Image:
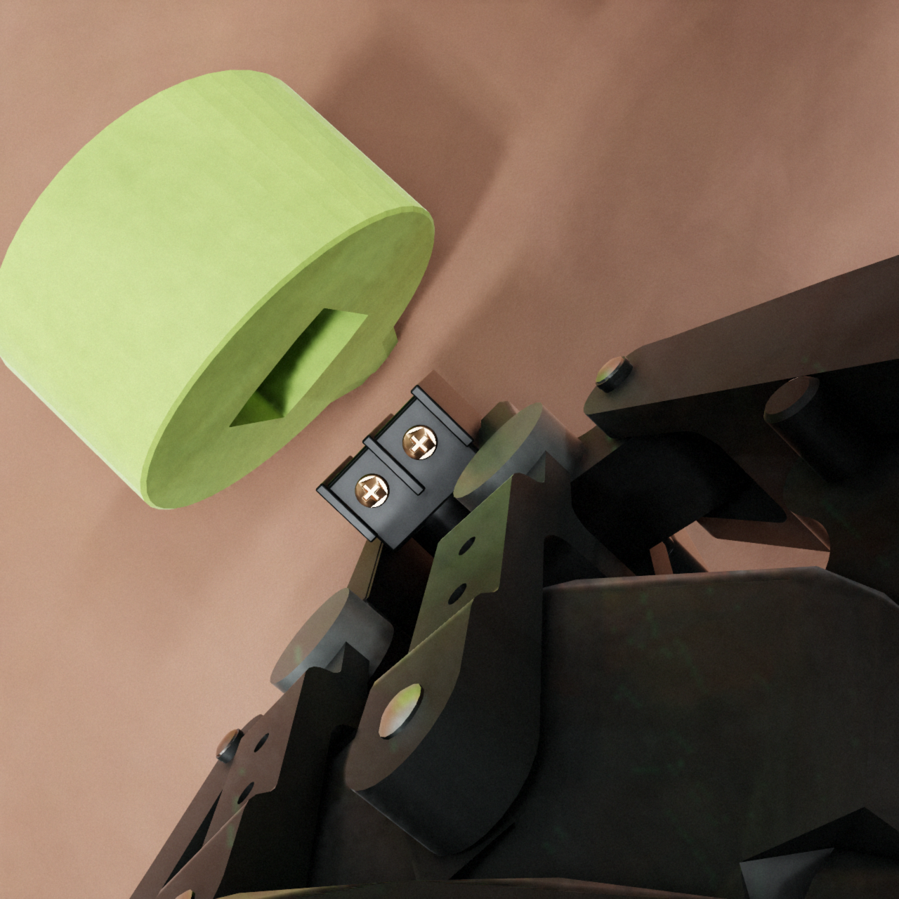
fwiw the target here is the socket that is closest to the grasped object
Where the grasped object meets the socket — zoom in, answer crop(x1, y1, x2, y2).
crop(160, 210, 520, 570)
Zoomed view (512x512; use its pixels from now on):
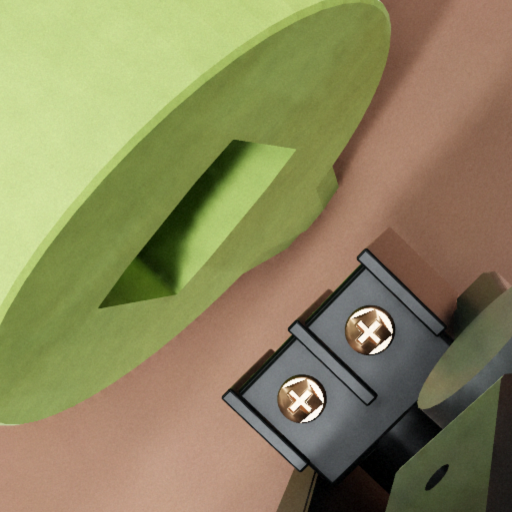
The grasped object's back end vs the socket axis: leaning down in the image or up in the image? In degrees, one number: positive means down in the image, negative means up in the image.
+1
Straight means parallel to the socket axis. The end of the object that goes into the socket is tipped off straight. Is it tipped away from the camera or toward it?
toward
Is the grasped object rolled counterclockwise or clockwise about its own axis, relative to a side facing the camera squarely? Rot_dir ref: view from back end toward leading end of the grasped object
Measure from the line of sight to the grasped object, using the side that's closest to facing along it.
counterclockwise
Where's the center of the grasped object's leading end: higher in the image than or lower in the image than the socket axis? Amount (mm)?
higher, 1.7 mm
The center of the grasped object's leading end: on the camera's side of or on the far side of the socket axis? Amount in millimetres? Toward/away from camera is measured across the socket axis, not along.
camera's side, 5.2 mm
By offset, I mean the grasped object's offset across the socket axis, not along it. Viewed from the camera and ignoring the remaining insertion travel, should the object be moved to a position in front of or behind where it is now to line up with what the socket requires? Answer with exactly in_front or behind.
behind
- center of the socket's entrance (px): (202, 224)
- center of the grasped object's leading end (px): (309, 307)
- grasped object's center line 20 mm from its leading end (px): (417, 411)
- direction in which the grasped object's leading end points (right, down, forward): [-0.72, -0.69, -0.08]
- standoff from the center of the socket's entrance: 19.5 mm
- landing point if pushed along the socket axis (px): (203, 207)
